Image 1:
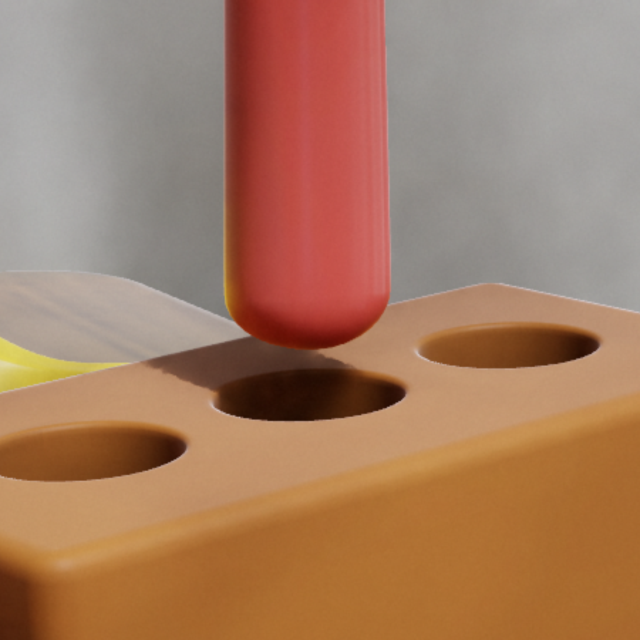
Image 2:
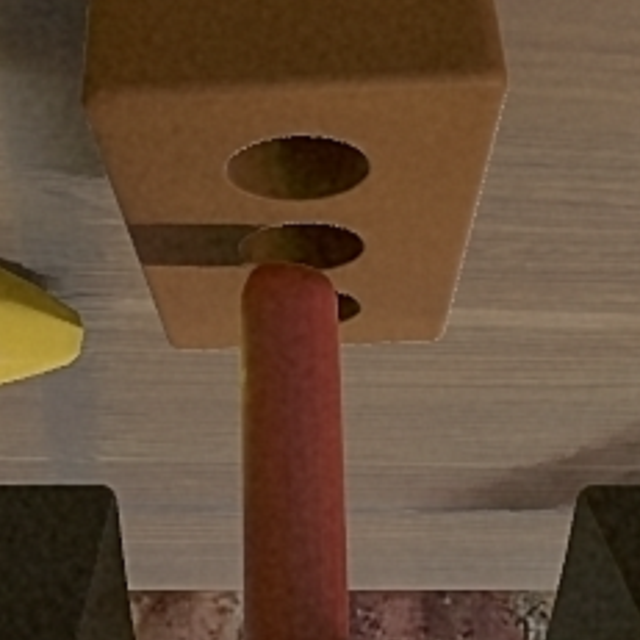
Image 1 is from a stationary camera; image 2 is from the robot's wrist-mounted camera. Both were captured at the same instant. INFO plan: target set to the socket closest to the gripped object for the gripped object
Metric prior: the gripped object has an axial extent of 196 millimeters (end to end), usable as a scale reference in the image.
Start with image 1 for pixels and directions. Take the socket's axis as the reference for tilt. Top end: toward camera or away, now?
away
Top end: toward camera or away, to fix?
toward
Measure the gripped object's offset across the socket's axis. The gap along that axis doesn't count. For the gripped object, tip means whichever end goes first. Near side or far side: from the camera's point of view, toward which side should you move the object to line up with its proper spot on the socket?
Near side
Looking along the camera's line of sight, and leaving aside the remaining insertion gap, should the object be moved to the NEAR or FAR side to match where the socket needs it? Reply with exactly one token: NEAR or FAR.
NEAR
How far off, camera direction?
3.1 mm too far from the camera.
